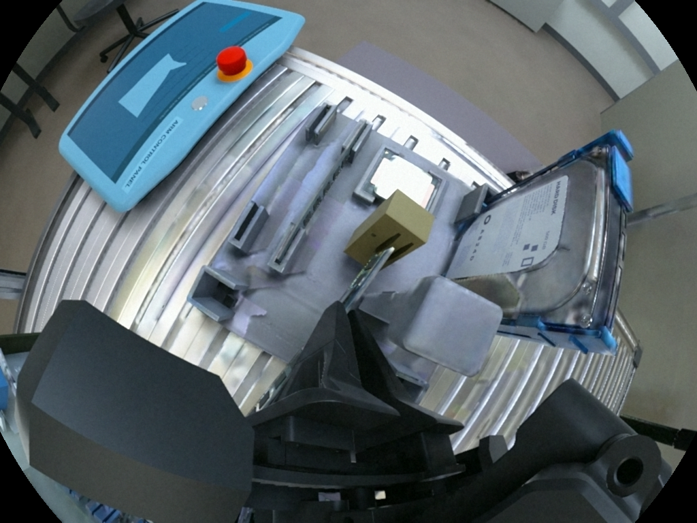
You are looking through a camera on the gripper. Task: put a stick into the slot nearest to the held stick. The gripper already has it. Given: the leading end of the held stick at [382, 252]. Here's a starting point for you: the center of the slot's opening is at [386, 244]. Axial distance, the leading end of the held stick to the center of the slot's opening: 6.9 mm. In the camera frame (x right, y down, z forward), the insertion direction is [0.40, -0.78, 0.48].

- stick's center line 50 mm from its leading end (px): [331, 318]
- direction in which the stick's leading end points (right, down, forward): [0.60, -0.74, 0.31]
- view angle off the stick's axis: 66°
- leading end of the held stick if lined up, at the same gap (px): [382, 252]
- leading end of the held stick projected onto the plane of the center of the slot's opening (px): [385, 244]
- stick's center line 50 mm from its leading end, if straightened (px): [349, 325]

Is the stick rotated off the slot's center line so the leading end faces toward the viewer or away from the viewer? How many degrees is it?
toward, 9°

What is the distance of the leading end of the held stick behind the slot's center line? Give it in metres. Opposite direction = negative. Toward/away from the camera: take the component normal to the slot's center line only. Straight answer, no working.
0.000
